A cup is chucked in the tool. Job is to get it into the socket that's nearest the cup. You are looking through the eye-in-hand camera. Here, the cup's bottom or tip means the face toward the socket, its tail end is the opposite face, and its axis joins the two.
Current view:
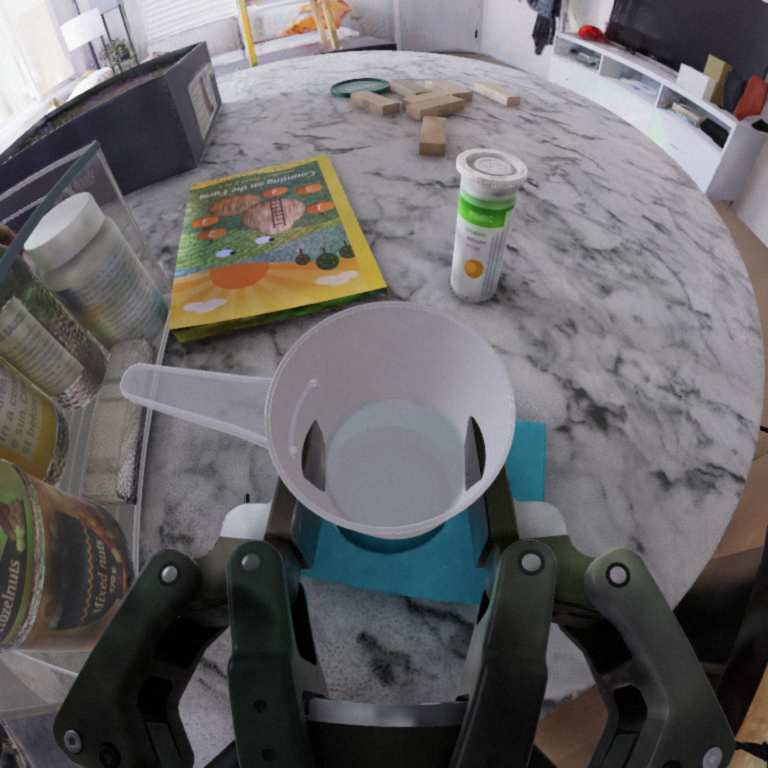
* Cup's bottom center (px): [395, 464]
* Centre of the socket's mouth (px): [389, 487]
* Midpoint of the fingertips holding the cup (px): [395, 433]
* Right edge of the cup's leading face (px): [470, 461]
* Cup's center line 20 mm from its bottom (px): [393, 445]
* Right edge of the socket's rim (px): [456, 485]
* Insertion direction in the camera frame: [0.04, 0.50, 0.87]
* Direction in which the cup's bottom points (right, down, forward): [0.06, 0.42, 0.90]
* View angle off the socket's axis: 15 degrees
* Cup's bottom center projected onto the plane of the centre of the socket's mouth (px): [396, 488]

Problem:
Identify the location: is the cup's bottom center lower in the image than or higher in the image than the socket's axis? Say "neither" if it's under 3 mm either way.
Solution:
neither

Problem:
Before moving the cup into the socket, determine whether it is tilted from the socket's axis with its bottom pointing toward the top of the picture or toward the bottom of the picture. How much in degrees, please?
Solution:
5 degrees up

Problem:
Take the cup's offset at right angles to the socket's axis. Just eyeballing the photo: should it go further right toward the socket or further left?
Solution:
It should go further left.

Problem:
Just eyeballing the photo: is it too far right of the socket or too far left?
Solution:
It's too far right.
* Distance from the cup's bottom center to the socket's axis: 2.8 mm
